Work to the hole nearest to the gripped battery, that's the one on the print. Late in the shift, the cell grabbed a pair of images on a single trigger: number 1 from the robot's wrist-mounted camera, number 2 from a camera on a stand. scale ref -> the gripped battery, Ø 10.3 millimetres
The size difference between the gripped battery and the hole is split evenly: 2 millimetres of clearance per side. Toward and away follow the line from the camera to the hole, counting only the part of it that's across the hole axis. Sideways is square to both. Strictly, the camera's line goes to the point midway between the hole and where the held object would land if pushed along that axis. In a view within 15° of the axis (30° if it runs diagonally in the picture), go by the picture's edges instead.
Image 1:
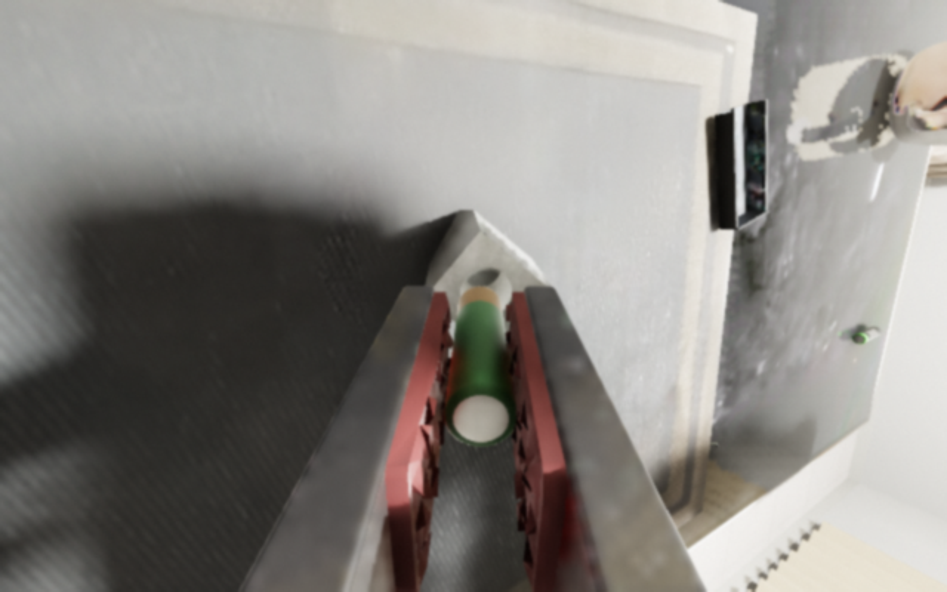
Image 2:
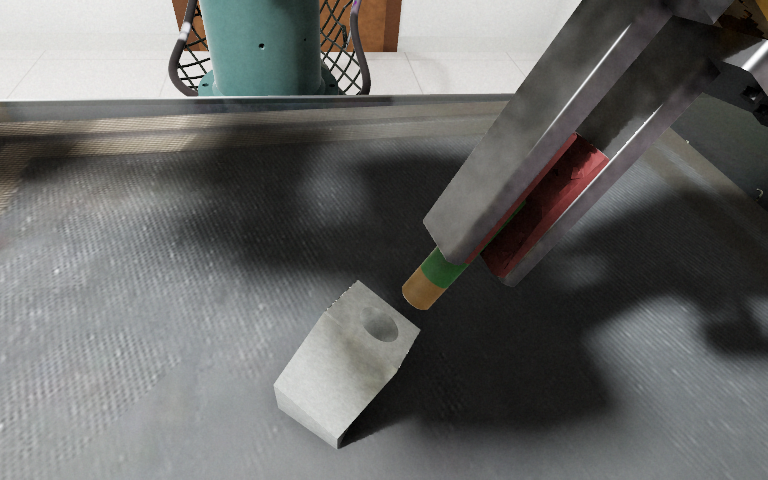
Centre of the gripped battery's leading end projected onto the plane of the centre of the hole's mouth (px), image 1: (476, 285)
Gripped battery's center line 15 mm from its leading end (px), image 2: (443, 266)
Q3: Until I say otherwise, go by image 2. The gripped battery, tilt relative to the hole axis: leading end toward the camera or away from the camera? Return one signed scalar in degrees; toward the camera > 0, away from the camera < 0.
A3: +2
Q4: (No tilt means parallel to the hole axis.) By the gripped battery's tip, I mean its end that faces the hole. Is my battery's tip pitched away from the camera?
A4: No.
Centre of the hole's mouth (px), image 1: (486, 292)
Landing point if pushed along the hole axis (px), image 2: (387, 330)
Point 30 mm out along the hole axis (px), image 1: (497, 340)
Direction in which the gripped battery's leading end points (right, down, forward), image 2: [-0.56, 0.71, 0.43]
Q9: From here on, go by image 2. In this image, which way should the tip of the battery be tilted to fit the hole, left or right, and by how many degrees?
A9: Right, 2 degrees
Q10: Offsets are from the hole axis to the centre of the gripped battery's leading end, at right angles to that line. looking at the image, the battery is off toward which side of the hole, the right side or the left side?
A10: the right side
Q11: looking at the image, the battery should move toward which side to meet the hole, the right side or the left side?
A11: the left side
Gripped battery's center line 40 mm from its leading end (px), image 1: (480, 401)
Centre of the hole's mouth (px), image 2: (379, 324)
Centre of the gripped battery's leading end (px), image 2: (412, 300)
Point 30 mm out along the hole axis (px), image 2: (432, 257)
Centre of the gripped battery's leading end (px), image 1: (479, 304)
